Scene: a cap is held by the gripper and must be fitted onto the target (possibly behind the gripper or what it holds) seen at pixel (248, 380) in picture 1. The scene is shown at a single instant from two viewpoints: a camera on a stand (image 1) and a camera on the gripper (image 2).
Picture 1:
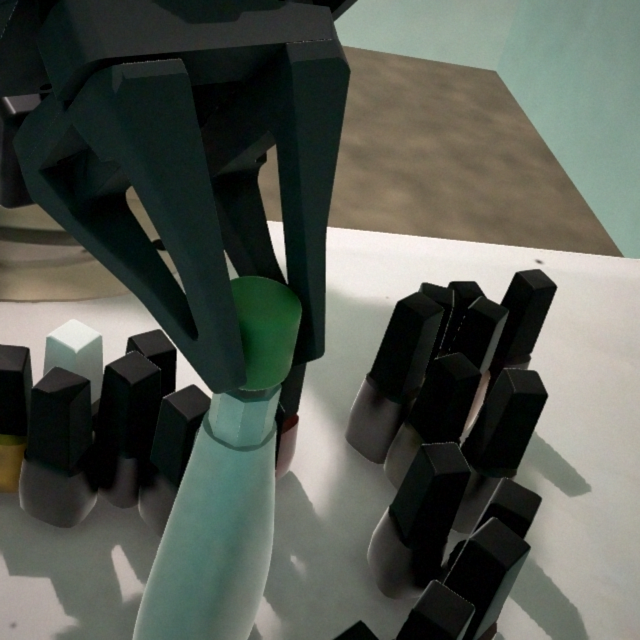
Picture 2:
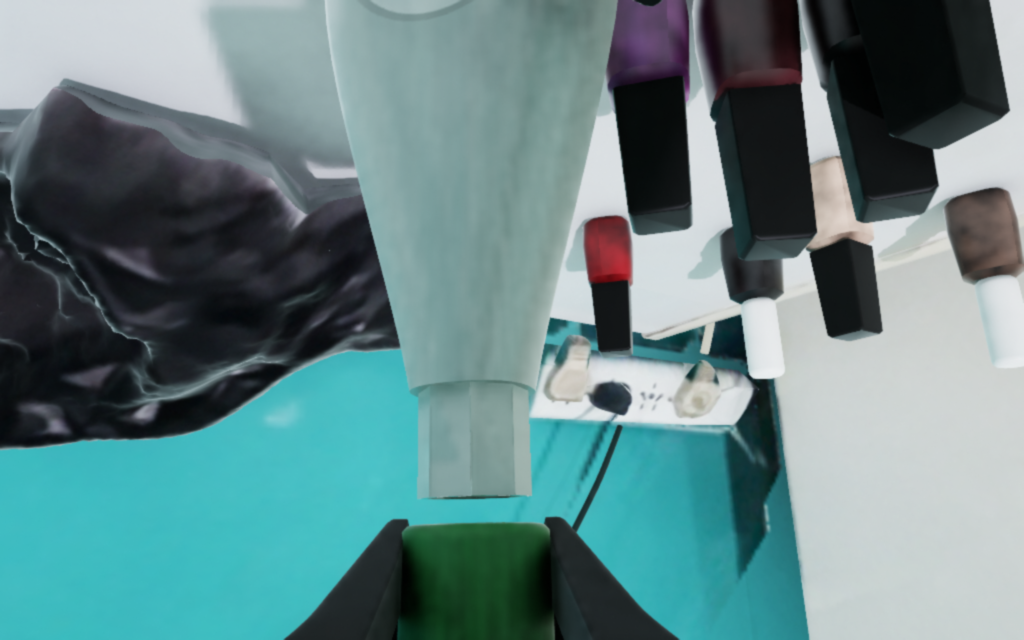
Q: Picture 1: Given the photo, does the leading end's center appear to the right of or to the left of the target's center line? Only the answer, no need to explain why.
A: Left

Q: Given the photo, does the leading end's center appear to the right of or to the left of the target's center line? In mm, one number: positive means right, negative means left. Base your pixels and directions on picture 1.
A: -1.1

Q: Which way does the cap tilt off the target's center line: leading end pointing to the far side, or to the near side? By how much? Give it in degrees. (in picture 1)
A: 1 degree to the near side

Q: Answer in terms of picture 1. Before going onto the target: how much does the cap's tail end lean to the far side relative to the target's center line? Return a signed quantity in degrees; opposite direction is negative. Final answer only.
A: +1

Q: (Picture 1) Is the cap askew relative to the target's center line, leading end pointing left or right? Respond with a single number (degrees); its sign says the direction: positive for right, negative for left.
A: +1

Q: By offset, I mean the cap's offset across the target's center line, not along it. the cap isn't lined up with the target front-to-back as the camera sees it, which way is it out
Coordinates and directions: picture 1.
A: back, away from the camera

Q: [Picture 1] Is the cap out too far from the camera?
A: Yes
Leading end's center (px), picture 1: [247, 364]
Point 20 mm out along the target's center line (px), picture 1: [260, 323]
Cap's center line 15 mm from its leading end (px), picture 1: [254, 320]
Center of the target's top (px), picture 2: [474, 497]
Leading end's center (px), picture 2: [476, 524]
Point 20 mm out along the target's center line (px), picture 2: [476, 635]
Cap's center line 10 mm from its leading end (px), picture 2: [476, 594]
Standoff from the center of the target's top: 4.0 mm
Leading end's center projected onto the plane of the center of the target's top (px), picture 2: [475, 497]
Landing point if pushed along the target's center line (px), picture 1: [245, 375]
